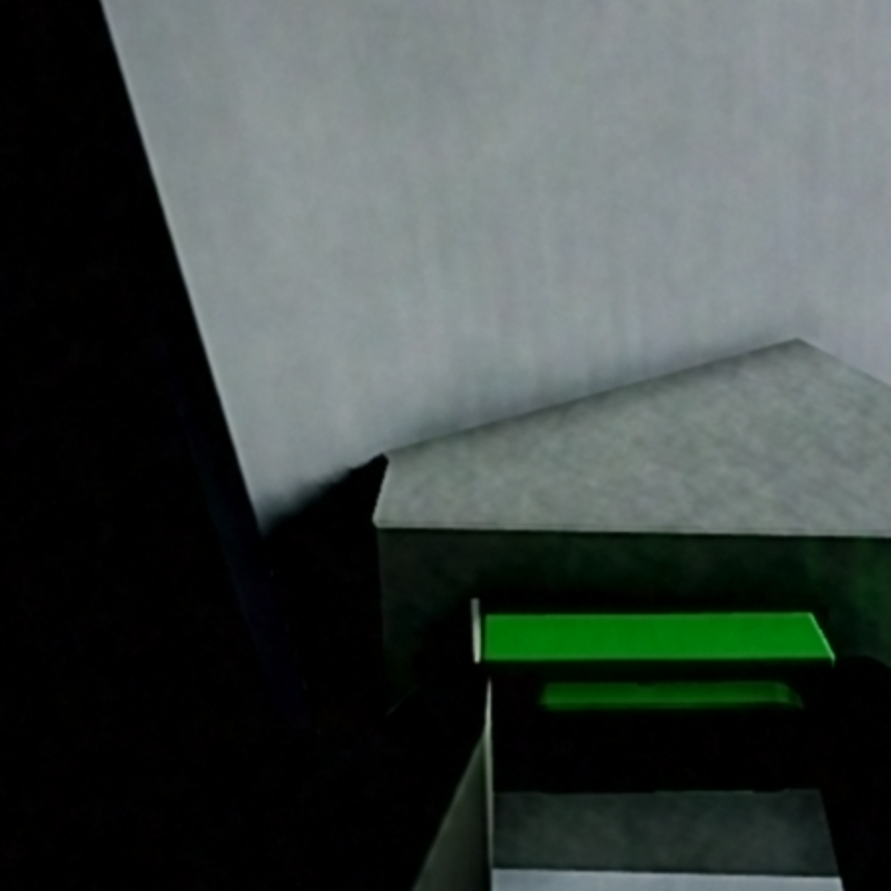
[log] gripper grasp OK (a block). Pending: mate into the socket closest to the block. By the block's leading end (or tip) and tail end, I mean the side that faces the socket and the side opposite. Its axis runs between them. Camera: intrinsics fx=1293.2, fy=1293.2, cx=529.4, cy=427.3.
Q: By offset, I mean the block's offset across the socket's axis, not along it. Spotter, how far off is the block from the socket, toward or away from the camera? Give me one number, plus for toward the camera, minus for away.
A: +5.4 mm

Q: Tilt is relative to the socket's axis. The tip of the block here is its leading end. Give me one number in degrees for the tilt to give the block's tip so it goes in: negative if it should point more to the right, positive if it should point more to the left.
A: -3°

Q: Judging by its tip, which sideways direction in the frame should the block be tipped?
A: Right

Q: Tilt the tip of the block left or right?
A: Right

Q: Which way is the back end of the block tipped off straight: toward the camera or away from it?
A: The back end is tipped toward the camera.

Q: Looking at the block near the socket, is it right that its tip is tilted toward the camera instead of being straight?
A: No

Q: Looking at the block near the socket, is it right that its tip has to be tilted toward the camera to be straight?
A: Yes
